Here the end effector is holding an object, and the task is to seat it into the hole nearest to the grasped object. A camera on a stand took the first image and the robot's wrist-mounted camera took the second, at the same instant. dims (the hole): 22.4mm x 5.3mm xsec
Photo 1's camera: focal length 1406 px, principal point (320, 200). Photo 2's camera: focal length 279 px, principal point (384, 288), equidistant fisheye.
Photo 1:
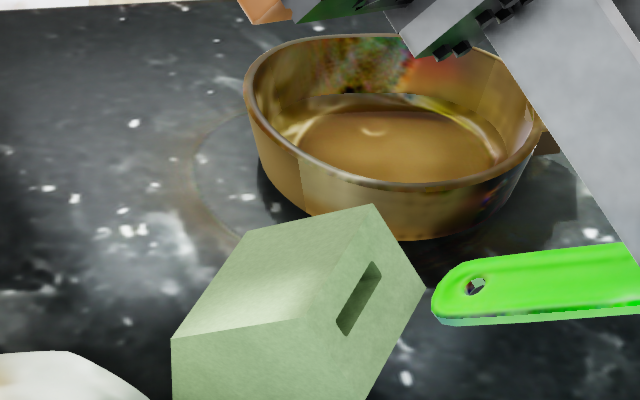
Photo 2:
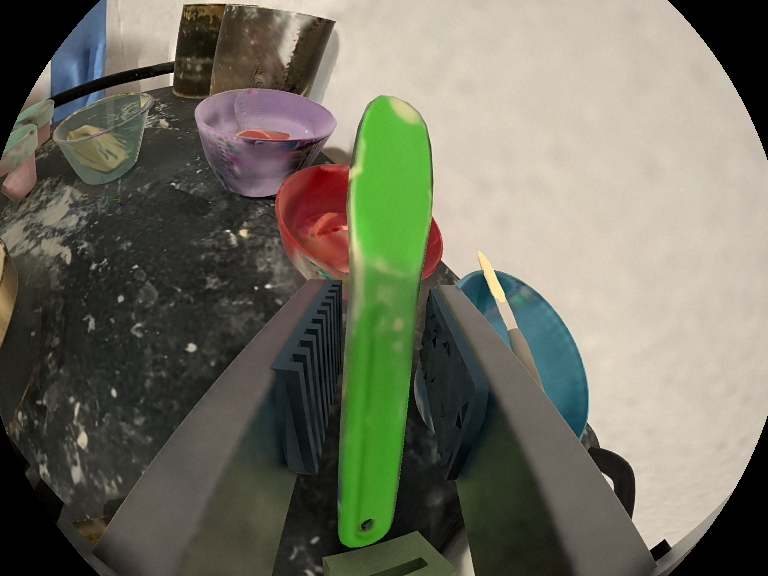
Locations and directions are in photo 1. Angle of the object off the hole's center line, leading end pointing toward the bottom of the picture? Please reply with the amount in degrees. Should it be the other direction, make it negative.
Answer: -3
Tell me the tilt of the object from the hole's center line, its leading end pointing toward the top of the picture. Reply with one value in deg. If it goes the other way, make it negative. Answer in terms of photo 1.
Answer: 3
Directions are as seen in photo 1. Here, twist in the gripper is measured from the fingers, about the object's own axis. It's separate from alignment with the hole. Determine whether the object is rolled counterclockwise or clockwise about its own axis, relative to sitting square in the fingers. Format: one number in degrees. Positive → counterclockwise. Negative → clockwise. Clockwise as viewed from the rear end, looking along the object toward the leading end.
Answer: 33
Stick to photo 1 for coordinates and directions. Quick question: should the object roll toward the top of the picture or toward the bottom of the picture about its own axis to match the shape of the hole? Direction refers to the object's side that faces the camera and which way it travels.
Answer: Up
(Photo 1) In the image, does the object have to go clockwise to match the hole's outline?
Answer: Yes.
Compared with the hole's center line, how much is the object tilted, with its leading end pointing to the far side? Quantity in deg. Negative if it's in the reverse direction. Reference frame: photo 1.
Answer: 0
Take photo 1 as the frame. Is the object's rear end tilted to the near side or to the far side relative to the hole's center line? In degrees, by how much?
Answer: 0 degrees
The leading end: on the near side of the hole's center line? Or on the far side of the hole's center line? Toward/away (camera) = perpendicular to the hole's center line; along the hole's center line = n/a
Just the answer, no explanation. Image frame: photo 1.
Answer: Far side
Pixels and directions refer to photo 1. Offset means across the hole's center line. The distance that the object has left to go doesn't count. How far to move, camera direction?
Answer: 13.4 mm toward the camera.
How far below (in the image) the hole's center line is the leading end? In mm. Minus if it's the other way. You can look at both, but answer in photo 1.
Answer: 2.4
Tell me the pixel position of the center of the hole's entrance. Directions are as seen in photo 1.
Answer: (359, 298)
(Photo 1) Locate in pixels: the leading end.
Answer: (436, 295)
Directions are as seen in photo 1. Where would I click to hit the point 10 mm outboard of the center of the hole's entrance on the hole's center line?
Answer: (393, 292)
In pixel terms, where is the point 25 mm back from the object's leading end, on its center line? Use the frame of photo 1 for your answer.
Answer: (527, 286)
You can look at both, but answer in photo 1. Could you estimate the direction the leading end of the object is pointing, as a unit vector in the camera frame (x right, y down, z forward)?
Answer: [-0.78, 0.12, 0.62]
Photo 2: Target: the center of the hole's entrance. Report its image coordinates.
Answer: (399, 571)
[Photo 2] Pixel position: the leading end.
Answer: (365, 543)
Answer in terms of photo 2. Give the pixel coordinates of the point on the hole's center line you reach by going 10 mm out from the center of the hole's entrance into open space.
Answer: (402, 557)
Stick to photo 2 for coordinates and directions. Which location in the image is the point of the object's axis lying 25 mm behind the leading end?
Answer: (369, 492)
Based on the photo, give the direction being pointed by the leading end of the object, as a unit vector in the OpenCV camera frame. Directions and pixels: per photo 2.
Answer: [-0.08, 0.99, -0.09]
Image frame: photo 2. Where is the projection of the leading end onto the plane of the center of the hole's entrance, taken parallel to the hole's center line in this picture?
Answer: (363, 561)
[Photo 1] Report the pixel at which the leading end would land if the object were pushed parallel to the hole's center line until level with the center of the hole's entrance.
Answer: (394, 302)
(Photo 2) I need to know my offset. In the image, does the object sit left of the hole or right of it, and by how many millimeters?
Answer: Left of it, 13.3 mm
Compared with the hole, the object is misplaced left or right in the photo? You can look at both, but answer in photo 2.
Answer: Left
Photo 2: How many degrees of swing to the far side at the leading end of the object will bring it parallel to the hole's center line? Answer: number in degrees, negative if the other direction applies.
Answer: 3
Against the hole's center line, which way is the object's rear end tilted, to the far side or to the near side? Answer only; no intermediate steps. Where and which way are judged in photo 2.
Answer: Far side
